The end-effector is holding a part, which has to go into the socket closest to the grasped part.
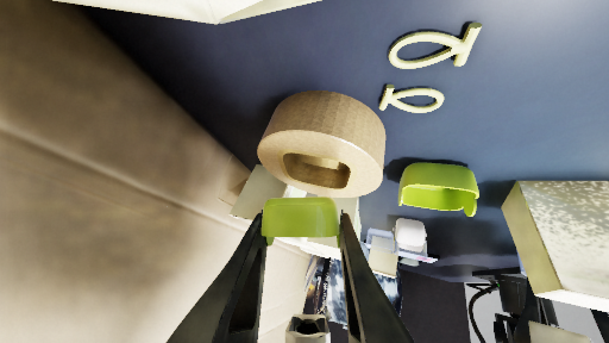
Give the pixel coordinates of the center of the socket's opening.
(315, 173)
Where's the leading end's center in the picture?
(302, 197)
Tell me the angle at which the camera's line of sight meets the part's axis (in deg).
88°
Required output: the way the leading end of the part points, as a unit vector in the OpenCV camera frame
[-0.02, -0.98, 0.17]
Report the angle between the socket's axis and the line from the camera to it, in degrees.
63°
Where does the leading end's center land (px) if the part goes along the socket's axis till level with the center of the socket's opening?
(310, 169)
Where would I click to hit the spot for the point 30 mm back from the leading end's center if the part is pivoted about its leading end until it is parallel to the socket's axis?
(288, 244)
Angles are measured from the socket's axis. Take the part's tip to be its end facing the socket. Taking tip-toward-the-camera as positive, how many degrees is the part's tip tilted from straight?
17 degrees
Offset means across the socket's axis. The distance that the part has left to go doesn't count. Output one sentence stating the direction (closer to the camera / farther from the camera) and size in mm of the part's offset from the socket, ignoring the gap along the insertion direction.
The part is 4 mm closer to the camera.
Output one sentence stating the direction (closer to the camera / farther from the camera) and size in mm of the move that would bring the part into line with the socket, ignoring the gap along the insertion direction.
Move it 4 mm farther from the camera.
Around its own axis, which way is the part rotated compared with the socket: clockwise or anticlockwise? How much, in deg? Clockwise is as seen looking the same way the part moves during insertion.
anticlockwise, 6°
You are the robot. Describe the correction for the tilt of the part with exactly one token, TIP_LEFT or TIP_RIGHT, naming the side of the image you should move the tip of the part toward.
TIP_RIGHT
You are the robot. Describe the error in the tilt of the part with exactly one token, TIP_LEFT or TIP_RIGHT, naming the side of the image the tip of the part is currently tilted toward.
TIP_LEFT
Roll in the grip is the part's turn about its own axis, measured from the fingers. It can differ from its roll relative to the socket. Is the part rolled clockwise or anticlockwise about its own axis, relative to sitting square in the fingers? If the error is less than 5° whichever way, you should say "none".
anticlockwise
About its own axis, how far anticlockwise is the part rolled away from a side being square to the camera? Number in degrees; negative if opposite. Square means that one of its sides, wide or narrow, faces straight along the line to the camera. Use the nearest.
13
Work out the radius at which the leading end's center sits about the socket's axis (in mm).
6 mm
